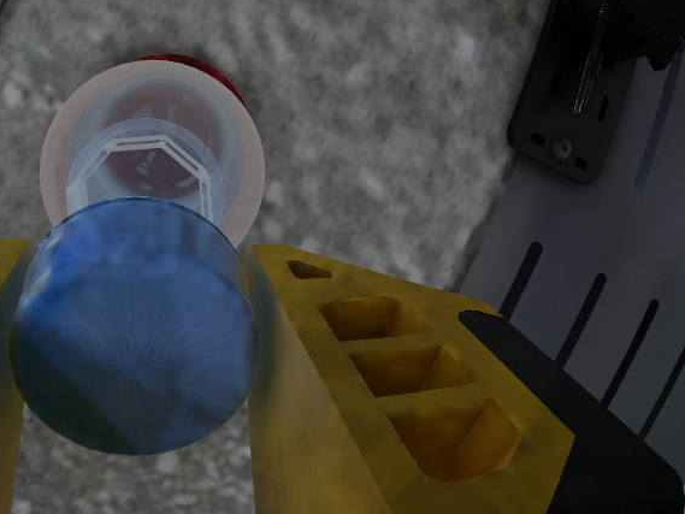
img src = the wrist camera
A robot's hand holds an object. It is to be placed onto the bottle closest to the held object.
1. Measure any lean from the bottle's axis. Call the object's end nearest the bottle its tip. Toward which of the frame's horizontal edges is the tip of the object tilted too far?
Toward the top edge
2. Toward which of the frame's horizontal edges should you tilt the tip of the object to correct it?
Toward the bottom edge
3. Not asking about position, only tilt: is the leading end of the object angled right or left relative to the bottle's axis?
Left
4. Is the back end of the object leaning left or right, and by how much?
Right, 3°
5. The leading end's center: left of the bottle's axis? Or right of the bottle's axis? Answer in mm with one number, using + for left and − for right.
-0.6
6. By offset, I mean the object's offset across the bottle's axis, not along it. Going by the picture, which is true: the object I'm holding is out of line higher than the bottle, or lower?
lower
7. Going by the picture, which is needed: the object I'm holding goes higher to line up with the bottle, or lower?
higher
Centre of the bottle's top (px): (139,214)
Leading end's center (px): (135,297)
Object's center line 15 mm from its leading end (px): (134,350)
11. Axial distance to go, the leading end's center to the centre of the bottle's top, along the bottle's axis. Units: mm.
Can't tell exactly when looking along the axis: about 14 to 26 mm. A look from the side would settle it.
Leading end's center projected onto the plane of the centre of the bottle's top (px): (142,267)
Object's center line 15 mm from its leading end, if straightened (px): (128,332)
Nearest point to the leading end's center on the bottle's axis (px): (132,235)
